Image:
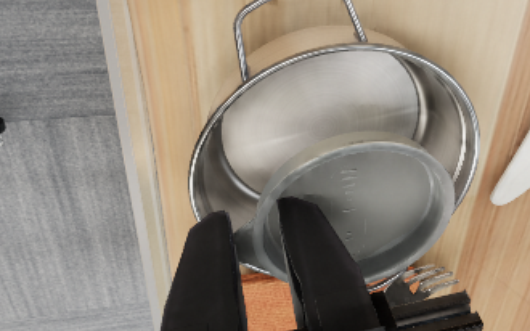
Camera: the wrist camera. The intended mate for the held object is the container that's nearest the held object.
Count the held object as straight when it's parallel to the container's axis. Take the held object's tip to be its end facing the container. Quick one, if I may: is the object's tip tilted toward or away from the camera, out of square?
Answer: Toward
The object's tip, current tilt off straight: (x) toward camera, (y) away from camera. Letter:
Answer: x
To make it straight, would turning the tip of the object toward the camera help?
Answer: No
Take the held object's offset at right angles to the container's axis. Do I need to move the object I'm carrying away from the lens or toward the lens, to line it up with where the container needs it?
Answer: I need to move it toward the lens.
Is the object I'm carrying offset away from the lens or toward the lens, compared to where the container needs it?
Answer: It's offset away from the lens.
